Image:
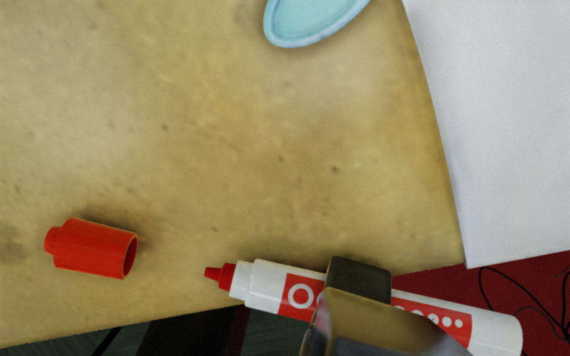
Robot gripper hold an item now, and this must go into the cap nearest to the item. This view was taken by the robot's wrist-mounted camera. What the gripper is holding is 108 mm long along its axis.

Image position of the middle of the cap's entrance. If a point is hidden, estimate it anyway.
(130, 256)
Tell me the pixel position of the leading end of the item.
(205, 271)
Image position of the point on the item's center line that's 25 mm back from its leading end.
(276, 288)
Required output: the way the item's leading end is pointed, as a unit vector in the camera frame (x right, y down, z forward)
[-0.97, -0.23, -0.01]
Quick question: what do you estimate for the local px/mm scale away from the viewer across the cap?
0.7
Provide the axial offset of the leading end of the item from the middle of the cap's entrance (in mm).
26.7
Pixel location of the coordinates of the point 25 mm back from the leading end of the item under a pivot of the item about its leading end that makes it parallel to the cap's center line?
(276, 287)
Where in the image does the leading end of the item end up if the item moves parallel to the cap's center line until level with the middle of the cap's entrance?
(129, 255)
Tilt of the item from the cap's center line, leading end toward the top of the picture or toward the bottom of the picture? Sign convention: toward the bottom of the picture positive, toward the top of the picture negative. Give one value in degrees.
-1
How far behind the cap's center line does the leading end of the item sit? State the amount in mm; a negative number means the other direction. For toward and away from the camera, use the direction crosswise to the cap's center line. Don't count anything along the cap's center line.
-2.1
